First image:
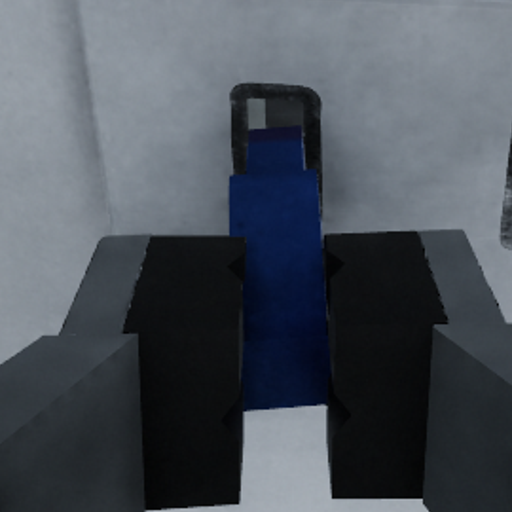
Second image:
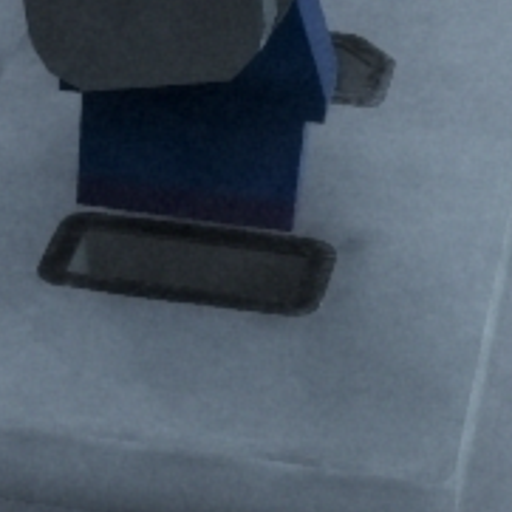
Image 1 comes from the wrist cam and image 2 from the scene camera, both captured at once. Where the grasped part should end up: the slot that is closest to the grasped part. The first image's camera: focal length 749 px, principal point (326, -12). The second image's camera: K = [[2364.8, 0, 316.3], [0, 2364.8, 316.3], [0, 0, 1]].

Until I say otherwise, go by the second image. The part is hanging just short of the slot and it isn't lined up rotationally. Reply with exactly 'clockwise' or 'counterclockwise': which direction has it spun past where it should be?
counterclockwise
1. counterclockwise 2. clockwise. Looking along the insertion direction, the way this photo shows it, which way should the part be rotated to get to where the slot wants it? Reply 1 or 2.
2
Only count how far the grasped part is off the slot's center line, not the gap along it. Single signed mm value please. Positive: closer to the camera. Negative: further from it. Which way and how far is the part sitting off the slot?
-2
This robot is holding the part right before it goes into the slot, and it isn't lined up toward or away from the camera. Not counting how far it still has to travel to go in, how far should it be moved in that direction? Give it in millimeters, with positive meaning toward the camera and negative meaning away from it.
+2 mm
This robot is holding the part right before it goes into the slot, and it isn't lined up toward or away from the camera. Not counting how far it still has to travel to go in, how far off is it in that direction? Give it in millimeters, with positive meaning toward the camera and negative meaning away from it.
-2 mm
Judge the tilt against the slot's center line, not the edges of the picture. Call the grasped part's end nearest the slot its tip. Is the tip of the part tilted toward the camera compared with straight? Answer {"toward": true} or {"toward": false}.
{"toward": true}
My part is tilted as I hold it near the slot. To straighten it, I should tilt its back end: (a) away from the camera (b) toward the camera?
b
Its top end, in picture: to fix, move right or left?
left
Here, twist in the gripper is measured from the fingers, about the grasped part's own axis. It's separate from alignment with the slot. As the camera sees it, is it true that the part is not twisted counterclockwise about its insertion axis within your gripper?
No
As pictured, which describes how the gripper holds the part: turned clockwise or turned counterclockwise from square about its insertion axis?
It's held turned counterclockwise from square.
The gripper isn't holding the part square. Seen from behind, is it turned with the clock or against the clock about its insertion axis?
It's turned against the clock.
